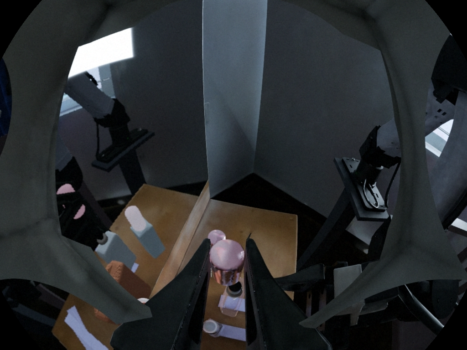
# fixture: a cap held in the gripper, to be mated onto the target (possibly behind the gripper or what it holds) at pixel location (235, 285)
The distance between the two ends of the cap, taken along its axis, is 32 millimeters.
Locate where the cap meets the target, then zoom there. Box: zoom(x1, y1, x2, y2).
zoom(180, 230, 280, 330)
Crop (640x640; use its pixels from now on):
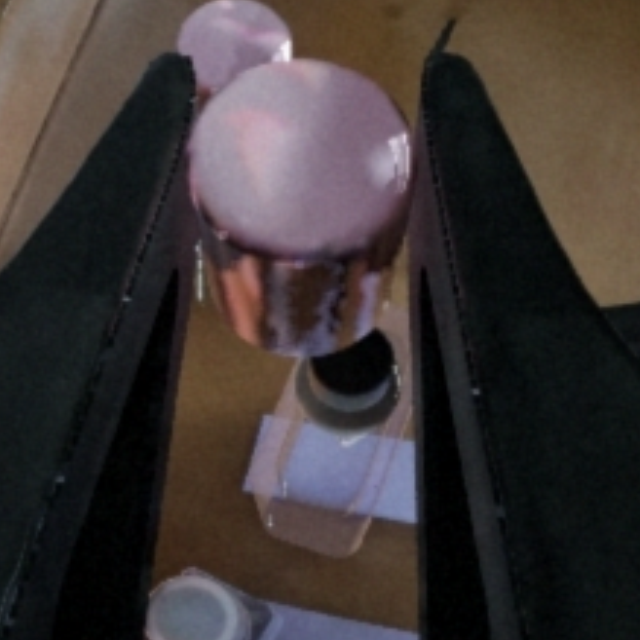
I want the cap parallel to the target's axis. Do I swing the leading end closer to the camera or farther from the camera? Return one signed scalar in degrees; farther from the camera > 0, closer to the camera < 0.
0
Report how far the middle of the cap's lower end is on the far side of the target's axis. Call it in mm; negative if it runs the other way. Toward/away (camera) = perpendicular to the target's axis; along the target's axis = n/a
-2.7
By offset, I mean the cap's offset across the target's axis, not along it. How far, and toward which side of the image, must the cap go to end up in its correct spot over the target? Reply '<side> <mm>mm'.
right 6.5mm
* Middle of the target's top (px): (352, 356)
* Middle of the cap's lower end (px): (301, 272)
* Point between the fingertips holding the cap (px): (309, 95)
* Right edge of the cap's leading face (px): (394, 277)
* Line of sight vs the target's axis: 16°
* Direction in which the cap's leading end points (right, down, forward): [-0.03, 0.77, 0.63]
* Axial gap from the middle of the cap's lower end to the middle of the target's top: 41.7 mm
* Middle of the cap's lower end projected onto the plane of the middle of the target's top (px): (302, 371)
